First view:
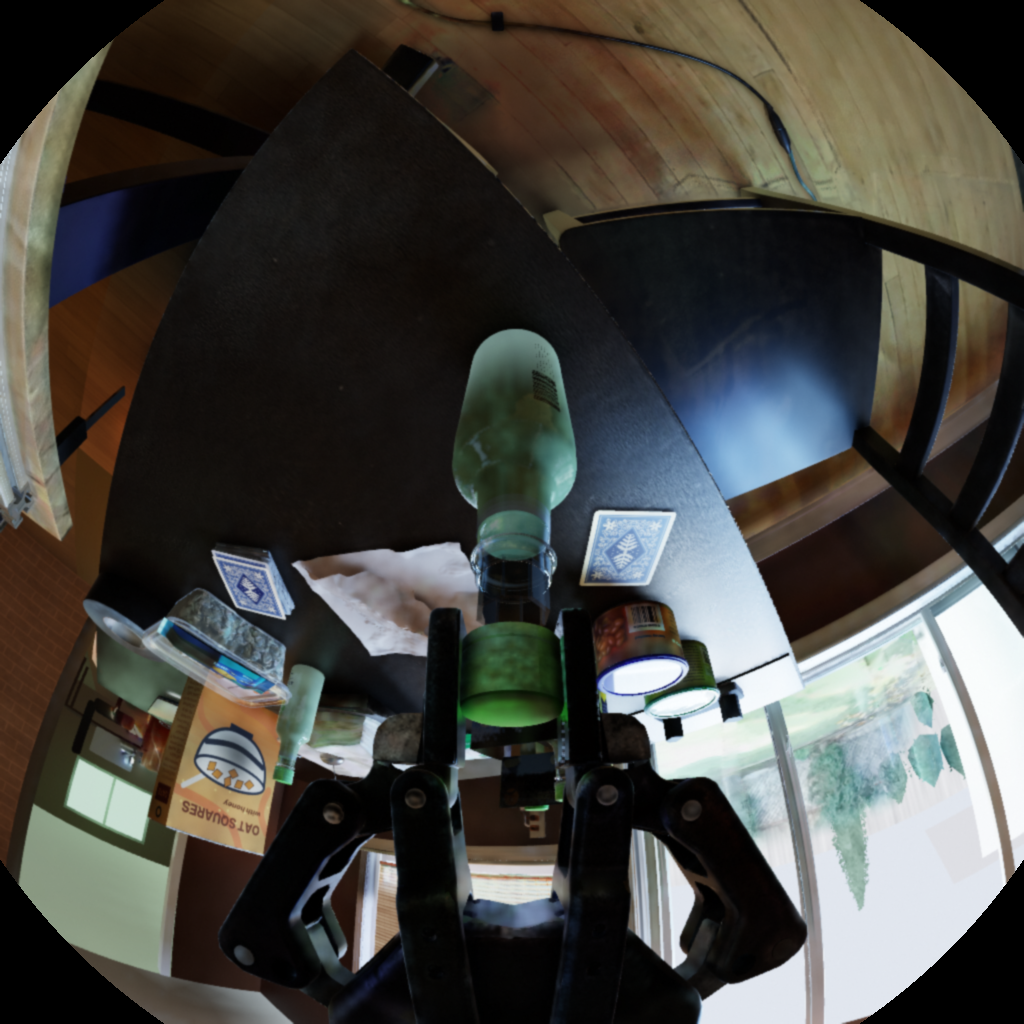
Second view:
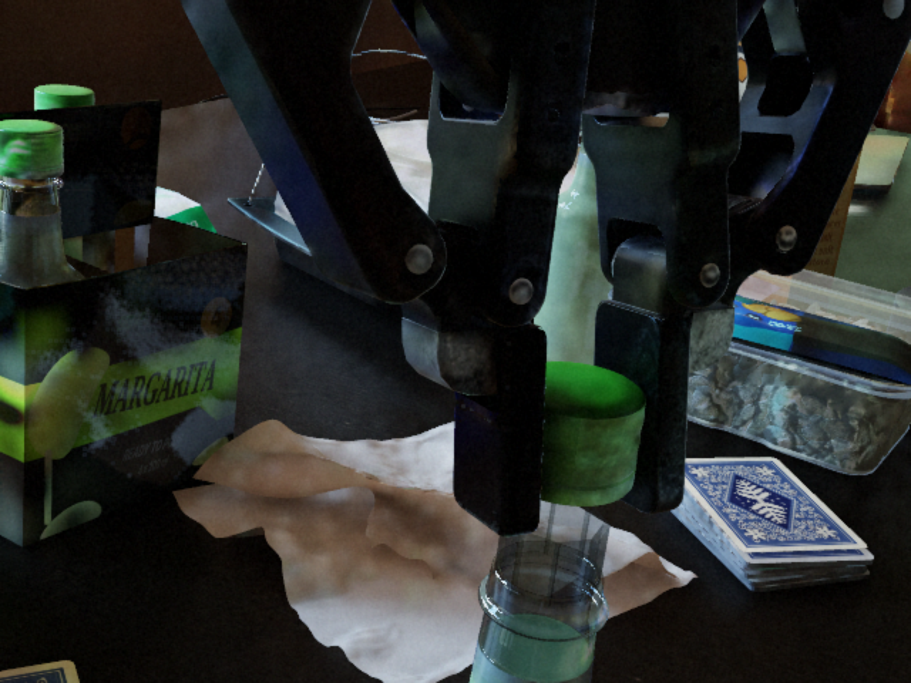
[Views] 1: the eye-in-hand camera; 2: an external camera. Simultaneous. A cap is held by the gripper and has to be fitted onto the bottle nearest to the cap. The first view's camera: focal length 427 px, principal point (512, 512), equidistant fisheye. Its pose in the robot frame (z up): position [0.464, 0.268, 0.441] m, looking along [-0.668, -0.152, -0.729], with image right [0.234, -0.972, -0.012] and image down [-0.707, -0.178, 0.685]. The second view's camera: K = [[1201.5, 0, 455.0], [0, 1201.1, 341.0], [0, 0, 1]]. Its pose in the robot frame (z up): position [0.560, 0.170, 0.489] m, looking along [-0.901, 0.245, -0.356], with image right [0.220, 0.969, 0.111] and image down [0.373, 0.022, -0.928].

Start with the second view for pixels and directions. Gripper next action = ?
It's lined up and straight, so slide it straight on.
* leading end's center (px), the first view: (511, 647)
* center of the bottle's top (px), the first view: (512, 615)
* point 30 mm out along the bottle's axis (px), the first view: (511, 721)
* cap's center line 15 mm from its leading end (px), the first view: (511, 701)
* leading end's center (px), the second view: (564, 473)
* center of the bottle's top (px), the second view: (556, 518)
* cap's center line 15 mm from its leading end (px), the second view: (575, 400)
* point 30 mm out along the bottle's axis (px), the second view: (579, 374)
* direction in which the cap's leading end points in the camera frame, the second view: [-0.10, 0.93, 0.36]
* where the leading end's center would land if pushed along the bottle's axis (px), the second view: (557, 518)
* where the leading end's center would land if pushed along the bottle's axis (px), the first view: (511, 615)
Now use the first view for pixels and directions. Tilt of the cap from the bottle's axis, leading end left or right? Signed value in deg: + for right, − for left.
-1
